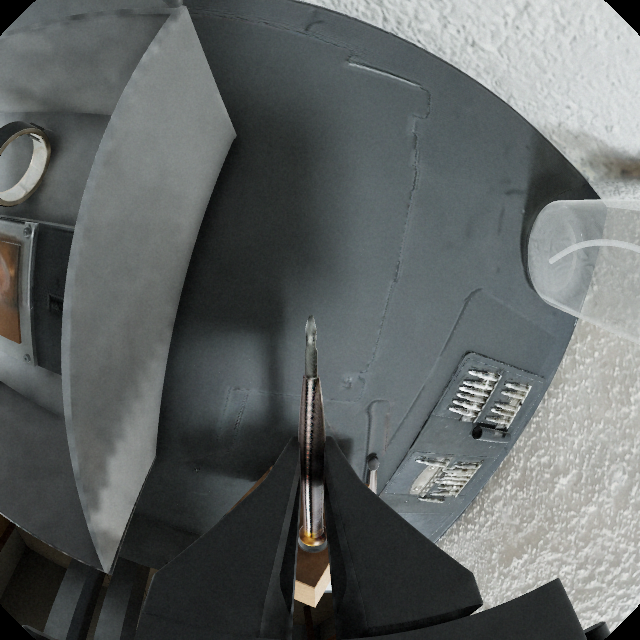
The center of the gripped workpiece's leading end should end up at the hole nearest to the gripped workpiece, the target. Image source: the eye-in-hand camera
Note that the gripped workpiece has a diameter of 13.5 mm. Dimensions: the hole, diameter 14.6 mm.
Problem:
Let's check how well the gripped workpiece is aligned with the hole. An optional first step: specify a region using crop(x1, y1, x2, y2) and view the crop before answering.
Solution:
crop(250, 430, 380, 560)
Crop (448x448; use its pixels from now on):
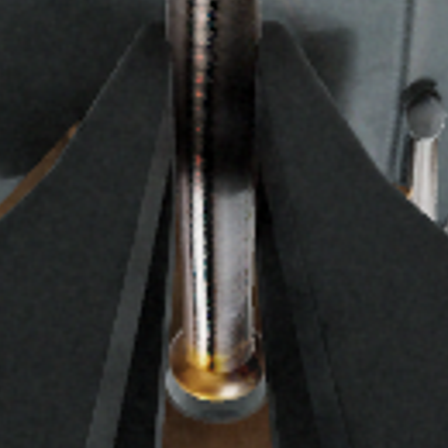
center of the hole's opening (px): (217, 378)
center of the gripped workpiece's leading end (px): (218, 366)
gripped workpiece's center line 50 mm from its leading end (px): (215, 124)
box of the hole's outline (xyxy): [166, 339, 268, 419]
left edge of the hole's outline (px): (166, 378)
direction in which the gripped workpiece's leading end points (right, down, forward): [-0.01, 0.96, 0.27]
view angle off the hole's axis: 31°
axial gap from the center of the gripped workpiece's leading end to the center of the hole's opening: 6.0 mm
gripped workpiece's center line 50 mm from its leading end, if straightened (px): (217, 128)
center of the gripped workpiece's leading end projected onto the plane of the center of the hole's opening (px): (219, 386)
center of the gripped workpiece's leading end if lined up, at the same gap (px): (217, 357)

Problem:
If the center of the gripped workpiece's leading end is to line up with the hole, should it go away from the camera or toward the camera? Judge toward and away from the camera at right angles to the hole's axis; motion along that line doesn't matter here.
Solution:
away

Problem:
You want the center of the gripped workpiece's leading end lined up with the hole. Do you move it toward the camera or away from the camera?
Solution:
away

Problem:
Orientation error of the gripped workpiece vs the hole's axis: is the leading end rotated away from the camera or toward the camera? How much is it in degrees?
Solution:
toward, 1°

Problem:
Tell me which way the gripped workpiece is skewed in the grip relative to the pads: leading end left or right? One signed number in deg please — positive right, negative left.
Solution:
0
